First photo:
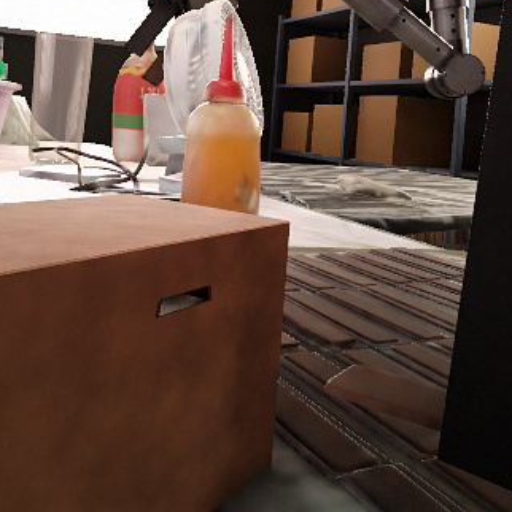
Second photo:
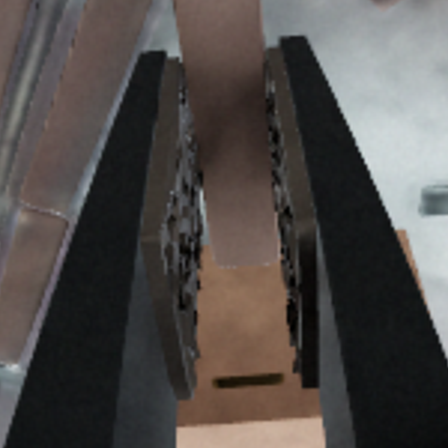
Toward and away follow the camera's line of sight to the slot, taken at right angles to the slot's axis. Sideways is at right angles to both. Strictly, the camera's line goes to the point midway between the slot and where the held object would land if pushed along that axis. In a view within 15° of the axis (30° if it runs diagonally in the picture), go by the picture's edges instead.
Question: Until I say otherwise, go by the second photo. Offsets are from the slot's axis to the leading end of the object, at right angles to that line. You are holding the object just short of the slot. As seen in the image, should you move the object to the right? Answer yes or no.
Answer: No
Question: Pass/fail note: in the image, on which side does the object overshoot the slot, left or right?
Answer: Right
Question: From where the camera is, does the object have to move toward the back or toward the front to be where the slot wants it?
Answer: front
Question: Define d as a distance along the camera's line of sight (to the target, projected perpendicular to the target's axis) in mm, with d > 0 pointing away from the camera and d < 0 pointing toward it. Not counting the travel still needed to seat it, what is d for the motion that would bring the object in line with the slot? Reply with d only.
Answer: -3.7
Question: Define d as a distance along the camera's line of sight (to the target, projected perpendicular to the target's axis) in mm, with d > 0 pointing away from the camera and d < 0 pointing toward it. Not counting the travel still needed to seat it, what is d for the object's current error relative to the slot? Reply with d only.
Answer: 3.7
